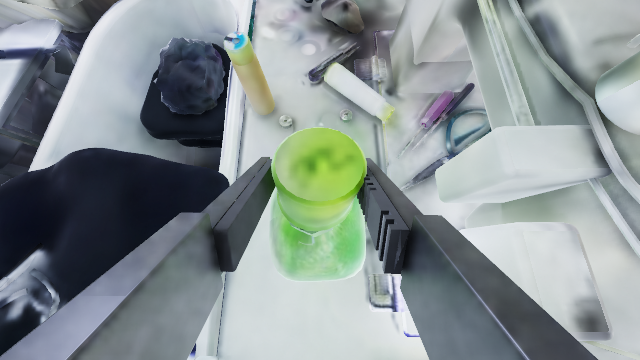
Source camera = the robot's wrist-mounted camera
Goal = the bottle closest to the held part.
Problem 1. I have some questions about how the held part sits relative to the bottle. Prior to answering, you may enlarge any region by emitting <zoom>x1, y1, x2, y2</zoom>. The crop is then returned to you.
<zoom>240, 120, 380, 260</zoom>
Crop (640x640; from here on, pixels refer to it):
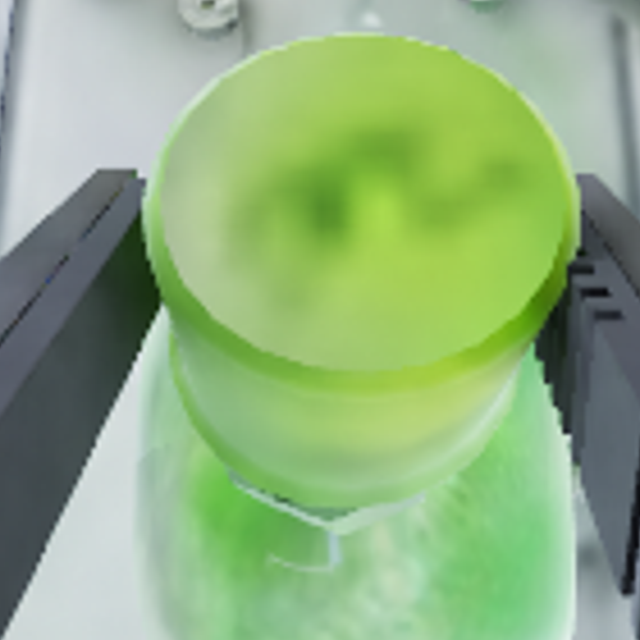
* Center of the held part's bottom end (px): (346, 338)
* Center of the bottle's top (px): (330, 381)
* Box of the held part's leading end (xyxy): [172, 192, 519, 512]
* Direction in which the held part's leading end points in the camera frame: [-0.01, 0.46, 0.89]
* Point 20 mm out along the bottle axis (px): (318, 340)
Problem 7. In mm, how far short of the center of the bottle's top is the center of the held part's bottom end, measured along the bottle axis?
Unclear when looking along the axis: about 3 to 16 mm. A look from the side would settle it.
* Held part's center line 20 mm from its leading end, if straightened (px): (336, 285)
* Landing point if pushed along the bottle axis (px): (349, 355)
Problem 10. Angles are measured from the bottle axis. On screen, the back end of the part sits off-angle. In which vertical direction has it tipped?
Up
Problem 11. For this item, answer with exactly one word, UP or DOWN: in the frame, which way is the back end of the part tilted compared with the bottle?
UP
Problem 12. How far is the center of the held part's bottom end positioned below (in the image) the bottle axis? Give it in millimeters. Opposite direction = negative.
-3.0
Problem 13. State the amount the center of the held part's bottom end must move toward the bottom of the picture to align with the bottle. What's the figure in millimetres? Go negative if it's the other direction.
3.0
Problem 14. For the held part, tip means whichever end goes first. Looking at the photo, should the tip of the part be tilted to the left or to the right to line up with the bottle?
To the right.
